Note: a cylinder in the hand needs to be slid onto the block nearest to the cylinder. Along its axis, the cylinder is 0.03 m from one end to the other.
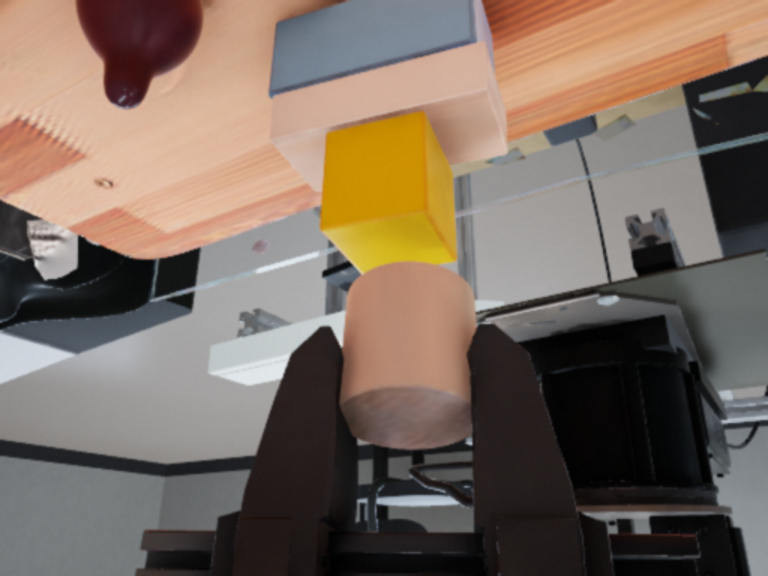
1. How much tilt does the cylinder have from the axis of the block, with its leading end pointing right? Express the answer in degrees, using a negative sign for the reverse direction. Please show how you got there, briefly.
Leading end at (410, 300)
30 mm back along its center line: (408, 420)
If it were straight, that would be at (412, 432)
The difference has a component of 4.9 px left
At about 4.85 px/mm, that's 4.9 / 4.85 = 1.0 mm
Its rear end leans asin(1.0 / 30) = 2° that way, so its leading end points right
Answer: +2

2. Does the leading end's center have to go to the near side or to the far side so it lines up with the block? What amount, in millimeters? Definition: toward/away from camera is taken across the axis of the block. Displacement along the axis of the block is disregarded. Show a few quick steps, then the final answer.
Leading end at (410, 300), block at (391, 247)
Gap along the axis ≈ 19.6 mm
Pushed straight on, it lands at (409, 226)
Its miss has a component of 21.3 px to the near side
Scale that way ≈ 1.87 px/mm
Offset = 21.3 / 1.87 = 11.4 mm
Answer: Far side, 11.4 mm

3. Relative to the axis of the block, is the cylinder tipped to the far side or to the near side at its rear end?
Near side

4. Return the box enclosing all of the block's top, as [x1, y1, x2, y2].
[317, 210, 458, 277]

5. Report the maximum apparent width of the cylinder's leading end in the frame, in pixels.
127 px

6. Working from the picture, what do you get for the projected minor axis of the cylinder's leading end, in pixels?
76 px

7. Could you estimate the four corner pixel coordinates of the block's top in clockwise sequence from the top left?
(317, 230), (428, 210), (458, 262), (362, 277)

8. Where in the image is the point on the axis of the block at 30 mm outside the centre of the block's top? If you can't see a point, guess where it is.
(391, 358)

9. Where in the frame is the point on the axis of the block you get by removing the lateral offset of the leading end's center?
(391, 318)
